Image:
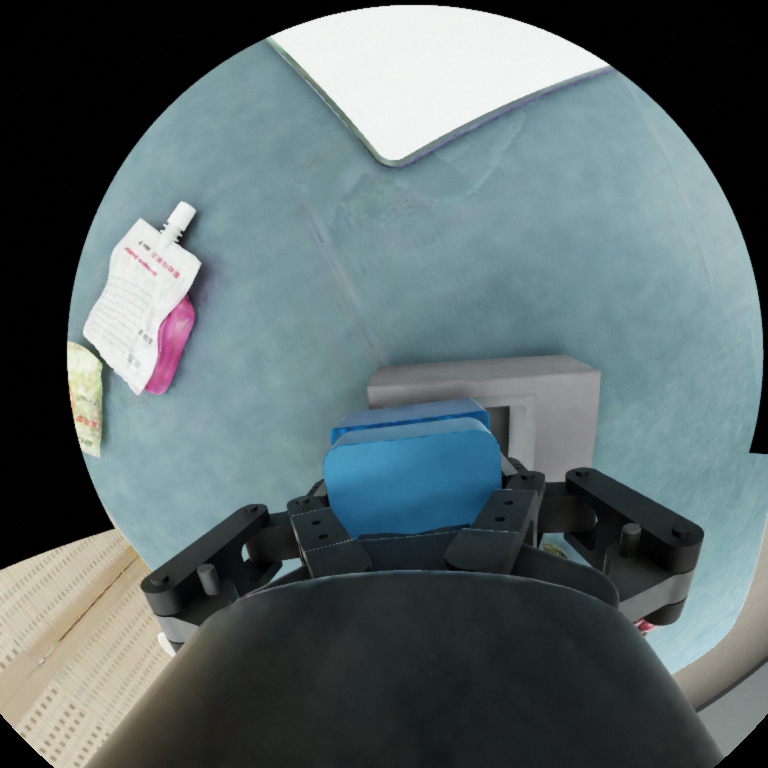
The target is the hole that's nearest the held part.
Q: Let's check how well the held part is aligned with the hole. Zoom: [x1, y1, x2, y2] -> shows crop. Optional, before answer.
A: [220, 250, 580, 610]
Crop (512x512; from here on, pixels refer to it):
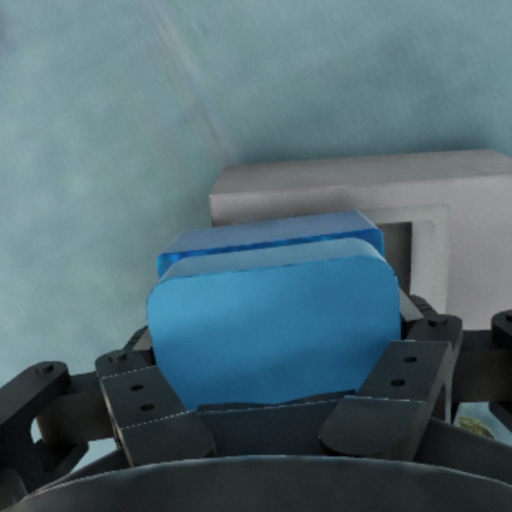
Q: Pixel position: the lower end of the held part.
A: x=280, y=306
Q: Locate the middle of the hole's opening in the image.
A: x=345, y=310
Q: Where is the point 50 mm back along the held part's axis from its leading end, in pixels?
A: x=280, y=368
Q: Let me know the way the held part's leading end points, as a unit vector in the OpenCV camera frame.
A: [0.09, -0.10, 0.99]
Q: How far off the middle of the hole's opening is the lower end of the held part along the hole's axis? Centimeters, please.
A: 0.78 cm
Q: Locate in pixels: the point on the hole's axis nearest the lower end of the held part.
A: x=348, y=320
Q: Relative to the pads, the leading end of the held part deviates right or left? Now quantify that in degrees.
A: Left, 0.1°
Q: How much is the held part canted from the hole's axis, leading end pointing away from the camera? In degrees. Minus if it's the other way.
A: 8.3
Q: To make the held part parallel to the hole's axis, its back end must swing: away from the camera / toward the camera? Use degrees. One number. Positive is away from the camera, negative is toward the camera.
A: 8.3
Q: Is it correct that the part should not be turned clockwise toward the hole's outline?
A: No
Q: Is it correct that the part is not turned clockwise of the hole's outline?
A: Yes
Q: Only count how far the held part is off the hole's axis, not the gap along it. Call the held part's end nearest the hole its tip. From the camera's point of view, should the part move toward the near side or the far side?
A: Toward the far side.
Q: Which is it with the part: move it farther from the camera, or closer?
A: Move it farther from the camera, 9.5 mm.
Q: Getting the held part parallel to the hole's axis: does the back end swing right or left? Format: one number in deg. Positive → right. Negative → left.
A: -1.9
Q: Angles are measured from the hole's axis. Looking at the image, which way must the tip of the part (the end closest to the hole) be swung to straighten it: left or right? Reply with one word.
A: right
